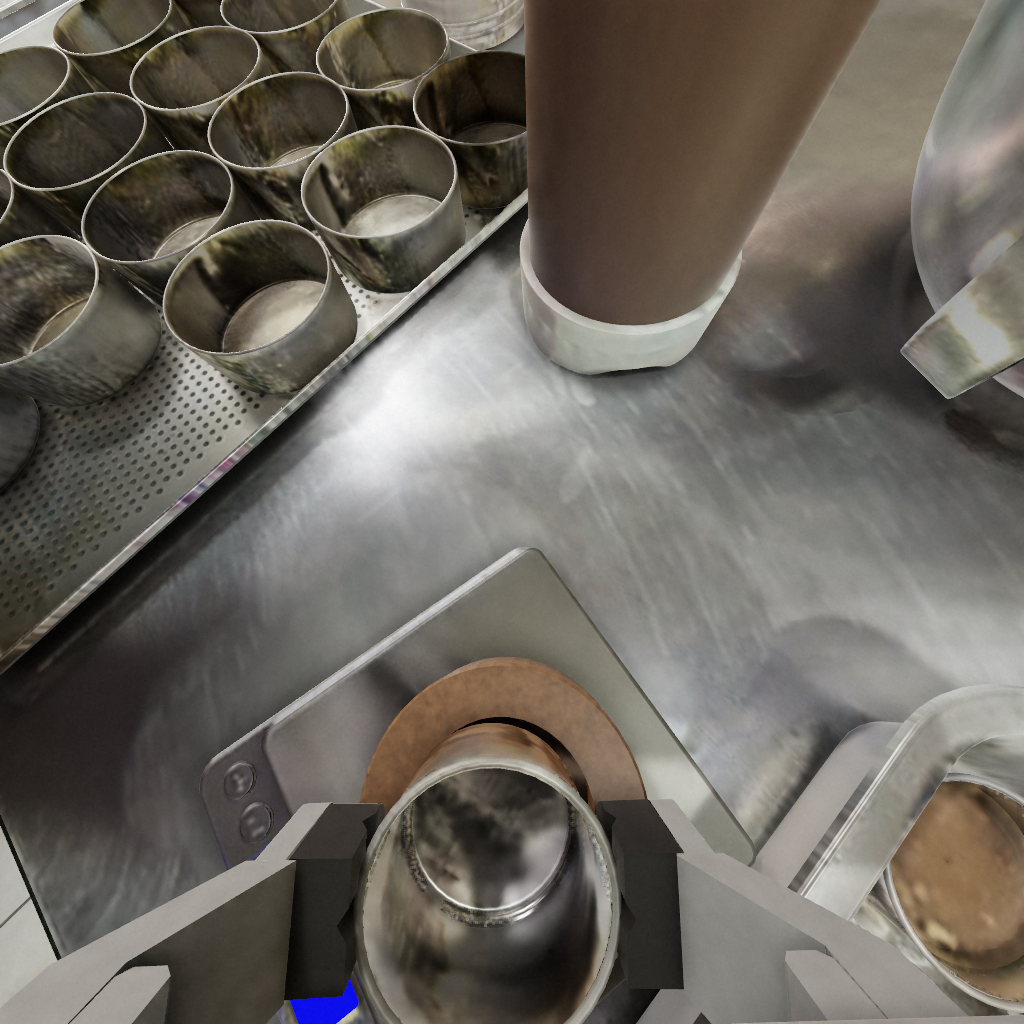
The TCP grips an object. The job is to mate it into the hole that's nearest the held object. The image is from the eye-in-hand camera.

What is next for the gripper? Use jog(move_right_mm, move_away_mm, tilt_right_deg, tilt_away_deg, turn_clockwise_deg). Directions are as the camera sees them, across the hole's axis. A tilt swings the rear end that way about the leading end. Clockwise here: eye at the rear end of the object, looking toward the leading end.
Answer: jog(2.5, 2.0, -7, -5, 0)
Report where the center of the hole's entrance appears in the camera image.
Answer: (501, 821)
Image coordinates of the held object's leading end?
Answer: (490, 815)
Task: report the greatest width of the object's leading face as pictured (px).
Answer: 200
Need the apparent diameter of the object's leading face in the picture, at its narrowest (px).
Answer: 175
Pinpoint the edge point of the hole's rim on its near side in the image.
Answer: (521, 719)
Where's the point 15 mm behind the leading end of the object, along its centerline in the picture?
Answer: (489, 866)
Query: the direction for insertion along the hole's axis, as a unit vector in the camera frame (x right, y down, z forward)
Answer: [0.06, 0.28, 0.96]
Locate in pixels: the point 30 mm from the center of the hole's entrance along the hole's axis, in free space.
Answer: (484, 921)
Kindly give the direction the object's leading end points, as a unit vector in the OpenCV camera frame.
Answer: [-0.04, 0.18, 0.98]
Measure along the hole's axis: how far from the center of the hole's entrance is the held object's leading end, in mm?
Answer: 3.4 mm
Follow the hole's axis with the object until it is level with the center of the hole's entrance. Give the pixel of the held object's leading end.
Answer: (492, 808)
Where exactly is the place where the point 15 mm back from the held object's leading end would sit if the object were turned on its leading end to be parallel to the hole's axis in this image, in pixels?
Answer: (481, 855)
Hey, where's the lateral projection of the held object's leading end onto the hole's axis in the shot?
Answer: (499, 829)
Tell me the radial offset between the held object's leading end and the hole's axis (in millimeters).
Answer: 3.2
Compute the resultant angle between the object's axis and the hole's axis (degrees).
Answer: 8
